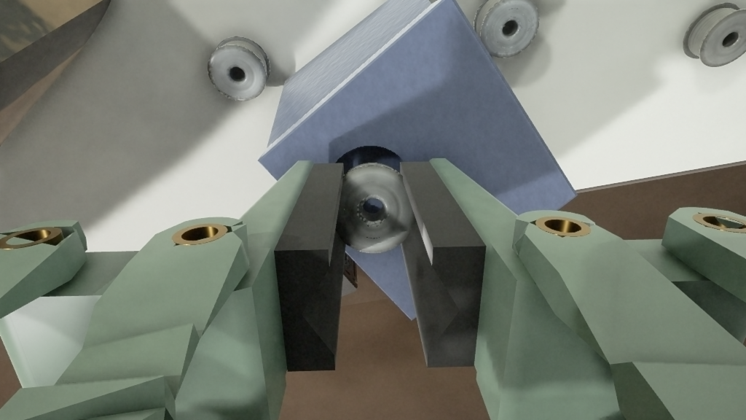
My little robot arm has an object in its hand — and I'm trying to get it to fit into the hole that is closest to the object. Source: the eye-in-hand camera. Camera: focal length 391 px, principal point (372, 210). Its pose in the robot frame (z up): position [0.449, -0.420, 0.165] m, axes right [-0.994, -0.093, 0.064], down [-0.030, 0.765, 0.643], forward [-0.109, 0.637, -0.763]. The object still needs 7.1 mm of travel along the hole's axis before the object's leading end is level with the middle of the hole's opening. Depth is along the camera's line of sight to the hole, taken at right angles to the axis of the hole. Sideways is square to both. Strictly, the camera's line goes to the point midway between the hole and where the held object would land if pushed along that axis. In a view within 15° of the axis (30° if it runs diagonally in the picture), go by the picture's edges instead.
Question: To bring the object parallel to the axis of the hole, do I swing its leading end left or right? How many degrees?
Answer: Left, 2°
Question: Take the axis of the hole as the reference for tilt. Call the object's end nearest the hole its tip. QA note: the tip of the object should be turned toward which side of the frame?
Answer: Left
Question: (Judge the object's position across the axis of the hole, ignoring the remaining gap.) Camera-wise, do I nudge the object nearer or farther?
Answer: nearer
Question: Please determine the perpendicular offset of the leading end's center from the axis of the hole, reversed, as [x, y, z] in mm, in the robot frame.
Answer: [0.0, -1.8, -0.7]
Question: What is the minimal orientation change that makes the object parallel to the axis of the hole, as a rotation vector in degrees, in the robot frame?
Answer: [-9, -6, -3]
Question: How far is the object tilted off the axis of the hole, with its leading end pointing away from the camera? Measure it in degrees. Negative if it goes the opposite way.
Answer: 11
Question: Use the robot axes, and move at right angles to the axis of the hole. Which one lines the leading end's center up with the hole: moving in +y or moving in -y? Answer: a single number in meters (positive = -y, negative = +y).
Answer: 0.002
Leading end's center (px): (372, 202)
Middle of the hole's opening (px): (369, 188)
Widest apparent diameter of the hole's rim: 87 px
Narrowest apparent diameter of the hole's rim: 82 px
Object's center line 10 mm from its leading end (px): (373, 209)
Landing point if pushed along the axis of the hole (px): (369, 195)
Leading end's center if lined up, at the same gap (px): (372, 196)
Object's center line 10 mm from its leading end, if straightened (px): (377, 215)
